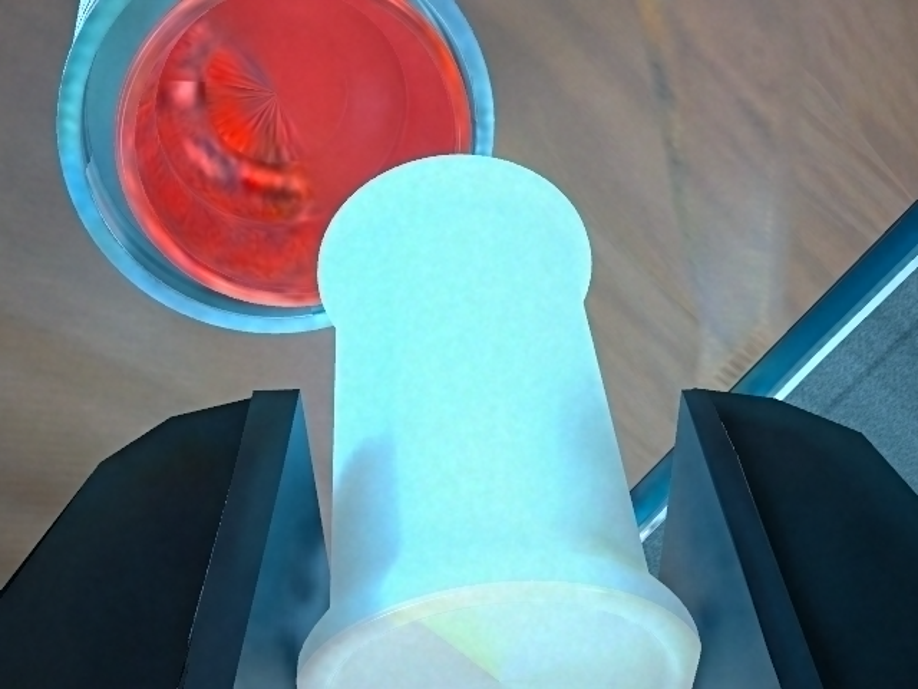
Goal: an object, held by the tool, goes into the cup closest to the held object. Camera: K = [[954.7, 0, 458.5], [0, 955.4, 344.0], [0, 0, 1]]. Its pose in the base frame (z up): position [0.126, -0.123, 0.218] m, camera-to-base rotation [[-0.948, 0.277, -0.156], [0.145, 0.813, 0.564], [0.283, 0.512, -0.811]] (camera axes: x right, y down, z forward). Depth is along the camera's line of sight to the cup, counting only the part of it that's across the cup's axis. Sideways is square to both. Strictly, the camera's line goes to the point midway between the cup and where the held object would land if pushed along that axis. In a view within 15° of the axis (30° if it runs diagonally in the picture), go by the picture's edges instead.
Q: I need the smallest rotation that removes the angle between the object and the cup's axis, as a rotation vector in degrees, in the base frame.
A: [9, -14, 0]
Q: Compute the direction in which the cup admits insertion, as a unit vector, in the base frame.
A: [0.00, 0.00, -1.00]
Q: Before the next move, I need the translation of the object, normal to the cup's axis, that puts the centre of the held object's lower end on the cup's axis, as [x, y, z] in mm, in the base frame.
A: [10.7, -3.4, 0.0]
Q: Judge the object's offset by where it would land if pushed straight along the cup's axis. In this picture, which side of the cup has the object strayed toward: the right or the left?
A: It has strayed toward the right.
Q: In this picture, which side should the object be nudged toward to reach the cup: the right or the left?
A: It should be nudged toward the left.
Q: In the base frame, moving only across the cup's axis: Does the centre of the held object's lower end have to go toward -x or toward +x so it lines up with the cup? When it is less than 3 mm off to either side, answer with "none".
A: +x
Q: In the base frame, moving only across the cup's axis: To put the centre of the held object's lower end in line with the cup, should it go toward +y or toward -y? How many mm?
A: 3.4 mm -y
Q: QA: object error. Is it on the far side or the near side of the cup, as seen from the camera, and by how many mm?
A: Far side, 5.9 mm
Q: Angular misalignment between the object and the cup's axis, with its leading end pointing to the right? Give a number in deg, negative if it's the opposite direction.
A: 15
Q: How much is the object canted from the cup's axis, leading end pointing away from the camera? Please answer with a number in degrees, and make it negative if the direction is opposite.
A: -6
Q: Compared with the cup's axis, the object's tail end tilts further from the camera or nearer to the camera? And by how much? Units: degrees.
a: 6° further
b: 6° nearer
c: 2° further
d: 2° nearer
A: a
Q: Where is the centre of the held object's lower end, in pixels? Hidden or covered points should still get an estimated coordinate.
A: [454, 268]
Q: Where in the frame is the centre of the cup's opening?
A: [303, 153]
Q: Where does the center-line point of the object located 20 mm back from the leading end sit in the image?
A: [469, 402]
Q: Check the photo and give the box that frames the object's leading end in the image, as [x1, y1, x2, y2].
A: [318, 151, 588, 365]
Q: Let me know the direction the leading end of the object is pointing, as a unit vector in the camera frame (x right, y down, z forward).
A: [-0.07, -0.68, 0.73]
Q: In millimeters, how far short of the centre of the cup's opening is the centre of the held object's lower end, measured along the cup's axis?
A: 34.2 mm
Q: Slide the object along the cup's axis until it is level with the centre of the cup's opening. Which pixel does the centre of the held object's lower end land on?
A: [384, 157]
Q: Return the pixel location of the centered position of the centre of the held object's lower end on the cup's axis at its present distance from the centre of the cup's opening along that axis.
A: [352, 267]
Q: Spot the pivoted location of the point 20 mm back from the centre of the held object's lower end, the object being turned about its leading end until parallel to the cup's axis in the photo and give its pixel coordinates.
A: [515, 366]
